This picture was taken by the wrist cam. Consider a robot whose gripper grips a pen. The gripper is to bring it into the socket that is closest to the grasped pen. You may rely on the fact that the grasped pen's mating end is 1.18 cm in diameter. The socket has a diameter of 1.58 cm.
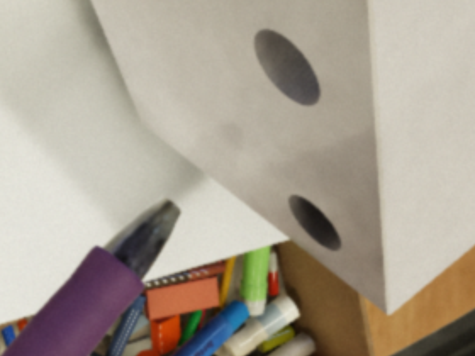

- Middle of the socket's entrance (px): (286, 68)
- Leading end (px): (171, 204)
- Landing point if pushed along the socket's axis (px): (300, 96)
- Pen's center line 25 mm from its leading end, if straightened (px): (62, 297)
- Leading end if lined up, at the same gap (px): (155, 179)
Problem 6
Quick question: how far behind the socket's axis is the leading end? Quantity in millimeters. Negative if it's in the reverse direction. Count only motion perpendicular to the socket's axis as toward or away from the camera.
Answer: 3
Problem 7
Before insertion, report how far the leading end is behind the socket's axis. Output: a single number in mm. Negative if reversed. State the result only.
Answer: 3
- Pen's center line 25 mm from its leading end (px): (79, 314)
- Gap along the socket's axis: 29 mm
